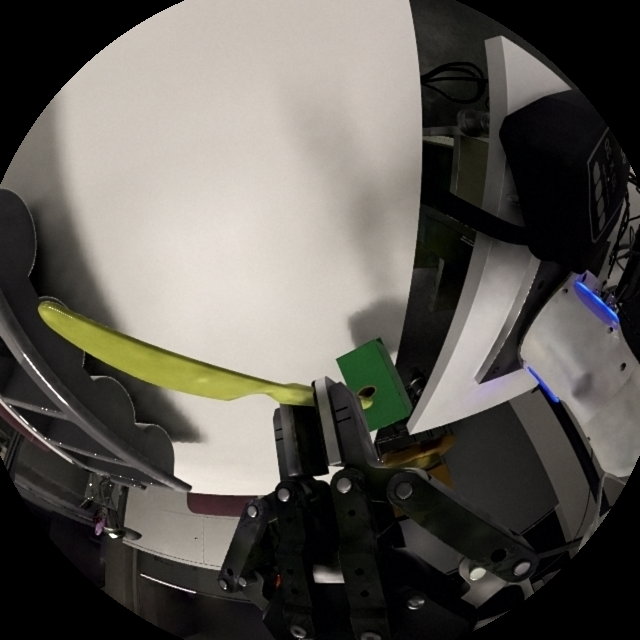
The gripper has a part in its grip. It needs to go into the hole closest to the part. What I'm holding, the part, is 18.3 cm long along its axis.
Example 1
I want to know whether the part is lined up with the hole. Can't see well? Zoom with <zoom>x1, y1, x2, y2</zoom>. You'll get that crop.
<zoom>330, 360, 430, 460</zoom>
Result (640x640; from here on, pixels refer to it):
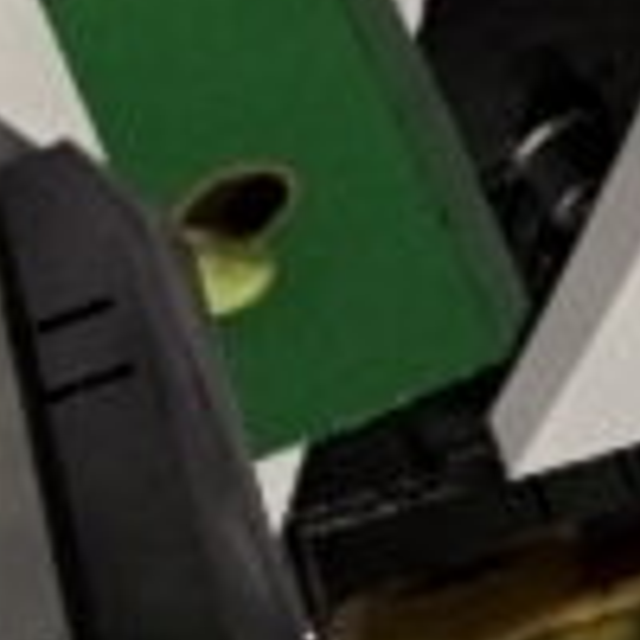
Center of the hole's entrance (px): (231,211)
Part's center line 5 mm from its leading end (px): (222,279)
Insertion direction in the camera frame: [0.42, 0.21, 0.88]
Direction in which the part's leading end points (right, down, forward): [0.47, 0.35, 0.81]
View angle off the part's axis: 17°
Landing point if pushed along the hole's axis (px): (270,264)
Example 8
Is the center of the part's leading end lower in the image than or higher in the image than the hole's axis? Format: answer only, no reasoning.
Lower
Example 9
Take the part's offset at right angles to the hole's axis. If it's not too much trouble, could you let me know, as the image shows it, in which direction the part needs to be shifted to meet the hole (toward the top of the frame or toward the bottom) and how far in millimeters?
Toward the top of the frame, 7 mm
